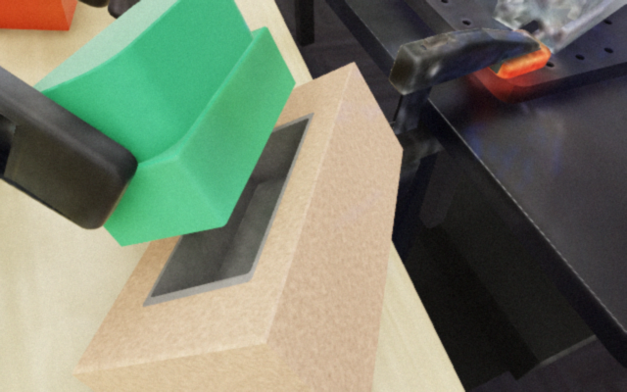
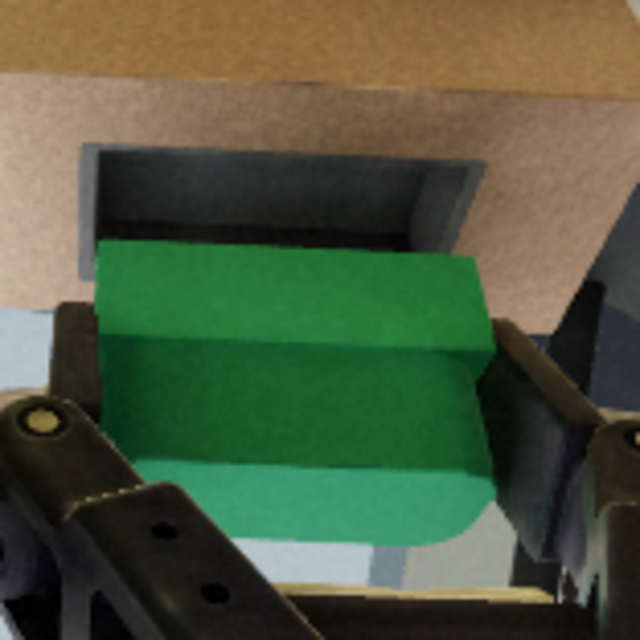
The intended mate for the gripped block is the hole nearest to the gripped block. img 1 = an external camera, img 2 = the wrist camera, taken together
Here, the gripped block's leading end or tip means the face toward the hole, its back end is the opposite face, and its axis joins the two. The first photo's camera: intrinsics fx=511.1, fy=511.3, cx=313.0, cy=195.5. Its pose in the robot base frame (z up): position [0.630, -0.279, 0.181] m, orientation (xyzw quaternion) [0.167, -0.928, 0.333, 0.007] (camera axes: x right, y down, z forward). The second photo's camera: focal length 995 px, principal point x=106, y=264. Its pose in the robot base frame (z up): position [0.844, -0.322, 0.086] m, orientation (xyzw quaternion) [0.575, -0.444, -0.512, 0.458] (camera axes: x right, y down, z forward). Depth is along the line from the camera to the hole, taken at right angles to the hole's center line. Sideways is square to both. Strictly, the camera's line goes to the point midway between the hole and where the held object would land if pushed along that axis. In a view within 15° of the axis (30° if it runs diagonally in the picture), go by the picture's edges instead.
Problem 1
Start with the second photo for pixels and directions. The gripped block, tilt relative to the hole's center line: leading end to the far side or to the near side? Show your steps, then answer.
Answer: If it were straight, the gripped block would be seen about 49° from end-on
It's seen about 55° from end-on
Its back end leans 55 - 49 = 6° to the far side, so its leading end points to the near side
=> Near side

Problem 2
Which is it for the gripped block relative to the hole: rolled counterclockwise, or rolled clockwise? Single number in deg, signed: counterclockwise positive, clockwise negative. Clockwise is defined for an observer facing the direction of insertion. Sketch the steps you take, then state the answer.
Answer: Across its leading end, its midline runs from x=95, y=293 to x=448, y=309
Matched to the hole, that would run from x=94, y=294 to x=448, y=308
So it's rolled about 0°
=> 0

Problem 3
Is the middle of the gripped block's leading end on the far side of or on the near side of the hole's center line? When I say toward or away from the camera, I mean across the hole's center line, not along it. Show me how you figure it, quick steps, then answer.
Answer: The second photo: leading end at x=271, y=301, hole at x=268, y=225
The first photo: leading end at x=218, y=154, hole at x=238, y=198
Let g be the gap along the axis, d the offset away from the second photo's camera, and s the offset to the right in the second photo
s ≈ -0.9 mm
In the second photo it looks 13.5 mm out along the axis: 0.7 g + 0.71 d = 13.5
In the first photo it looks 12.4 mm out along the axis: 0.91 g - 0.2 d + 0.37 s = 12.4
Solving: g = 14.9 mm, d = 4.3 mm
=> Far side

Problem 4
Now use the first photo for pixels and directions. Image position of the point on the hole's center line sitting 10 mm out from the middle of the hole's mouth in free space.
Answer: x=217, y=172

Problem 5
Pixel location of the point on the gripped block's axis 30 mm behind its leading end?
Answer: x=153, y=56

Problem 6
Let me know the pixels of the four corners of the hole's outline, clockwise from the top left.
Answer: x=230, y=149, x=309, y=117, x=249, y=273, x=149, y=298

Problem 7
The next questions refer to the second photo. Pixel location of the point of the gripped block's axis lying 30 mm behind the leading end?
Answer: x=285, y=454

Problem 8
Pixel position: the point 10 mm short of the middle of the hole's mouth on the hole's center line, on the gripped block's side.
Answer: x=273, y=264

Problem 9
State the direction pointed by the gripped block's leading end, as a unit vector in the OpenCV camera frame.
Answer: [0.03, -0.79, 0.61]

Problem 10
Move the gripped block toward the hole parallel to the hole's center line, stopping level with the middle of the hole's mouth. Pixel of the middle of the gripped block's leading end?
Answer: x=265, y=242

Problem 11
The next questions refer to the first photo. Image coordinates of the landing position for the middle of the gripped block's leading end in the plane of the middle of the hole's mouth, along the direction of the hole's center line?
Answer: x=249, y=194
